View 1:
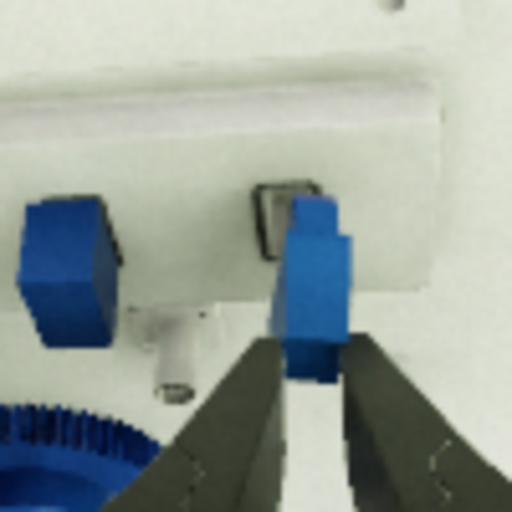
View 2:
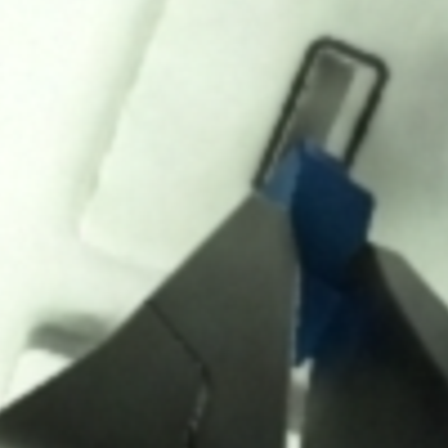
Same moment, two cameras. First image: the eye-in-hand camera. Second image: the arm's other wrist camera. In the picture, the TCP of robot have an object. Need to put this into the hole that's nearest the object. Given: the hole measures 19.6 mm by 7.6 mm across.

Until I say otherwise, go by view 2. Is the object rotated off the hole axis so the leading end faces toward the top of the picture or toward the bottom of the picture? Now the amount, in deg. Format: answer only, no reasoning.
Up, 11°
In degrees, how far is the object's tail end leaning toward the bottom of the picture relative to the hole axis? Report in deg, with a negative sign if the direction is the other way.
11
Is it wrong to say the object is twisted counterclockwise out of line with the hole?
Yes
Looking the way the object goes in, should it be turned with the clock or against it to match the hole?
Against it
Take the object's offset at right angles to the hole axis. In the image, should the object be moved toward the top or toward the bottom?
Top
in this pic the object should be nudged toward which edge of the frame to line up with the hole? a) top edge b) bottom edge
a
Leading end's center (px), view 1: (306, 237)
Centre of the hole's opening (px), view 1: (290, 223)
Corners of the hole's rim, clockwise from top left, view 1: (262, 190), (309, 187), (315, 254), (271, 257)
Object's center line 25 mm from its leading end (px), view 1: (311, 357)
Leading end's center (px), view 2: (280, 207)
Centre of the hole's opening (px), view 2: (320, 130)
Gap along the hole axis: 9.6 mm
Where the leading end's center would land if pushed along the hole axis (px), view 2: (272, 190)
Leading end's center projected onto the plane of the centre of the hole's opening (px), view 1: (303, 188)
